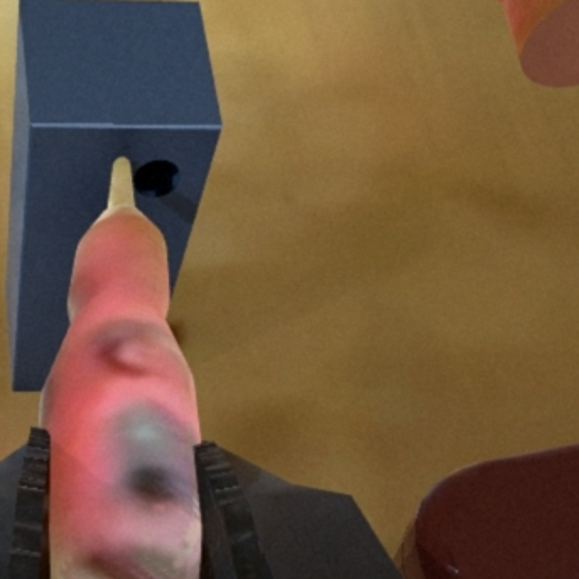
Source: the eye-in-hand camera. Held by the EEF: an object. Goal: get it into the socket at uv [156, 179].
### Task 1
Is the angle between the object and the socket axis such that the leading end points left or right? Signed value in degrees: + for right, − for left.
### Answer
+3

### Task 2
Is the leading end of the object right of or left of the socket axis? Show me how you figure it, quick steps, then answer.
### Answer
Leading end at [121, 166], socket at [156, 179]
Gap along the axis ≈ 1.6 mm
Pushed straight in, it lands at [120, 159]
Its miss has a component of 33.0 px left
Scale that way ≈ 5.59 px/mm
Offset = 33.0 / 5.59 = 5.9 mm
Answer: Left

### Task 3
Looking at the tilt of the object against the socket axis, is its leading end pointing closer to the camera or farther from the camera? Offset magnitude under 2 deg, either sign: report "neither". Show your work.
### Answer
Leading end at [121, 166]
50 mm back along its center line: [125, 360]
If it were straight, that would be at [153, 412]
The difference has a component of 44.9 px closer to the camera
At about 3.43 px/mm, that's 44.9 / 3.43 = 13.1 mm
Its rear end leans asin(13.1 / 50) = 15° that way, so its leading end points farther from the camera
Answer: Farther

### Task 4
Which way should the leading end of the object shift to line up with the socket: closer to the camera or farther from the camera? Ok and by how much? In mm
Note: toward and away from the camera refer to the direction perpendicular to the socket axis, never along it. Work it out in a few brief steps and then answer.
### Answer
Leading end at [121, 166], socket at [156, 179]
Gap along the axis ≈ 1.6 mm
Pushed straight in, it lands at [120, 159]
Its miss has a component of 26.0 px closer to the camera
Scale that way ≈ 3.98 px/mm
Offset = 26.0 / 3.98 = 6.5 mm
Answer: 6.5 mm farther
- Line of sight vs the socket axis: 48 deg
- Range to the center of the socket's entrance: 19.1 cm
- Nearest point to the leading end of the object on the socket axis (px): [157, 186]
